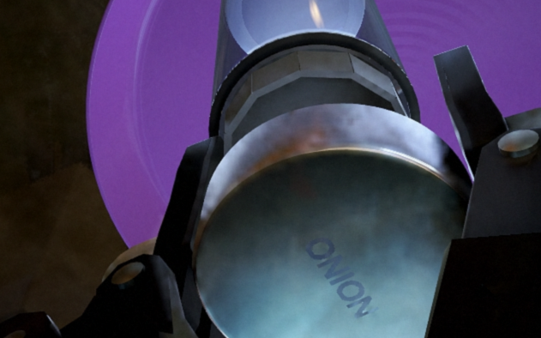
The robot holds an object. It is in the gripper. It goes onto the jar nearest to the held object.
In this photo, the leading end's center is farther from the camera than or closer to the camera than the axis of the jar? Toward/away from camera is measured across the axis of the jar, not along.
closer

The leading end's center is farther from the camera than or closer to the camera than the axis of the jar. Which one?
closer

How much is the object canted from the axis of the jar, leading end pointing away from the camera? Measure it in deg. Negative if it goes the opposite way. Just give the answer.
1

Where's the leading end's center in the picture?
[339, 225]

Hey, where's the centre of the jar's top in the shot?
[319, 157]

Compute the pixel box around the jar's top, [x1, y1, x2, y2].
[222, 69, 415, 236]

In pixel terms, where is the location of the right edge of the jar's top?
[415, 141]

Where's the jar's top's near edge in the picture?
[304, 69]

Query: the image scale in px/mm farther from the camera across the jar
4.5

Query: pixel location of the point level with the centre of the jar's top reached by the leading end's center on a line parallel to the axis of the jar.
[324, 141]
